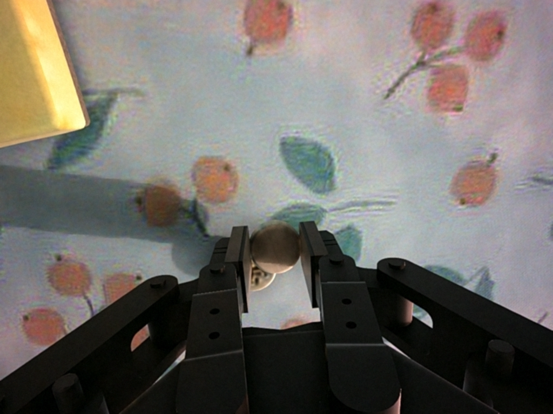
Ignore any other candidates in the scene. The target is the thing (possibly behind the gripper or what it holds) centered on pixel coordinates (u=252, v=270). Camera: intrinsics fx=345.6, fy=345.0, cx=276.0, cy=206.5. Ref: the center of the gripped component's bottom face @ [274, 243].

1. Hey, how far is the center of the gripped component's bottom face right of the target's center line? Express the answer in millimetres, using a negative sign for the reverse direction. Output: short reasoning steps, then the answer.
Leading end at [274, 243], target at [252, 270]
Gap along the axis ≈ 2.7 mm
Pushed straight on, it lands at [274, 241]
Its miss has a component of 25.6 px right
Scale that way ≈ 2.02 px/mm
Offset = 25.6 / 2.02 = 12.7 mm
Answer: 12.7
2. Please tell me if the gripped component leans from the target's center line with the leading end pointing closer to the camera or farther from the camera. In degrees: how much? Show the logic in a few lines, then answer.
If it were straight, the gripped component would be seen about 21° from end-on
It's seen about 16° from end-on
Its tail end leans 21 - 16 = 5° closer to the camera, so its leading end points farther from the camera
Answer: 5 degrees farther
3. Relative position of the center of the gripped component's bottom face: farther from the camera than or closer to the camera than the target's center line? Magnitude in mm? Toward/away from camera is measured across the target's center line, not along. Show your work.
Leading end at [274, 243], target at [252, 270]
Gap along the axis ≈ 2.7 mm
Pushed straight on, it lands at [274, 241]
Its miss has a component of 25.4 px closer to the camera
Scale that way ≈ 1.87 px/mm
Offset = 25.4 / 1.87 = 13.6 mm
Answer: 13.6 mm closer
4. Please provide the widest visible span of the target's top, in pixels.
48
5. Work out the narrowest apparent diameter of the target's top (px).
43
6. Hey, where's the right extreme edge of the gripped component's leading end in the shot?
[299, 240]
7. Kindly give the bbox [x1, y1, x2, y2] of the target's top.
[229, 248, 276, 291]
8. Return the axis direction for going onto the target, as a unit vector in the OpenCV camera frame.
[-0.09, -0.25, 0.96]
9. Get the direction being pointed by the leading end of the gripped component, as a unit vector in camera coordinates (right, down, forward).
[-0.02, -0.17, 0.98]
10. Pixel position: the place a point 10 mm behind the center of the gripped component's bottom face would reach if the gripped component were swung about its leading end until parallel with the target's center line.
[276, 251]
